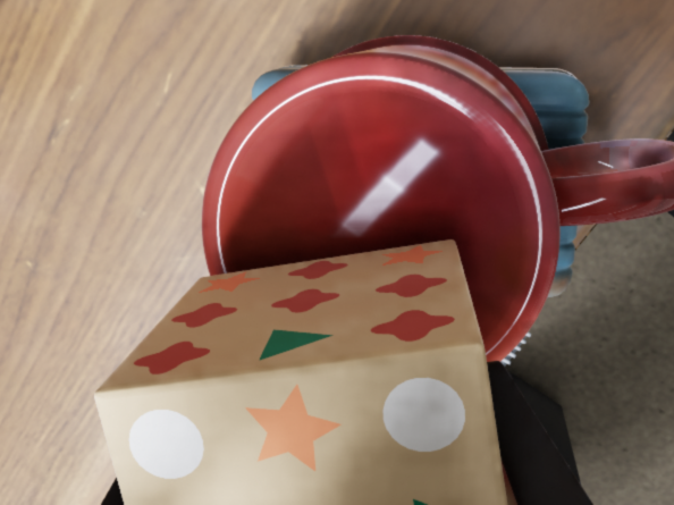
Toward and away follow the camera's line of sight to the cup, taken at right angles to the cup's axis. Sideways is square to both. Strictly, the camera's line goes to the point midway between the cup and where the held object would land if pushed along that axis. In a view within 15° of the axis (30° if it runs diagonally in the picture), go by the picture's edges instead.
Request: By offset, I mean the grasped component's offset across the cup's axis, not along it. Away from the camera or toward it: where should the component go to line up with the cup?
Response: Toward it

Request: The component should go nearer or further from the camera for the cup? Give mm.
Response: Nearer, 29.3 mm.

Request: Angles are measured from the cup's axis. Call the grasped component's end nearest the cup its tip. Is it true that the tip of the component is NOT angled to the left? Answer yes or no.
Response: no

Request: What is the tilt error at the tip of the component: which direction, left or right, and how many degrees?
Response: Left, 5°

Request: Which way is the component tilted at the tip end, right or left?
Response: Left
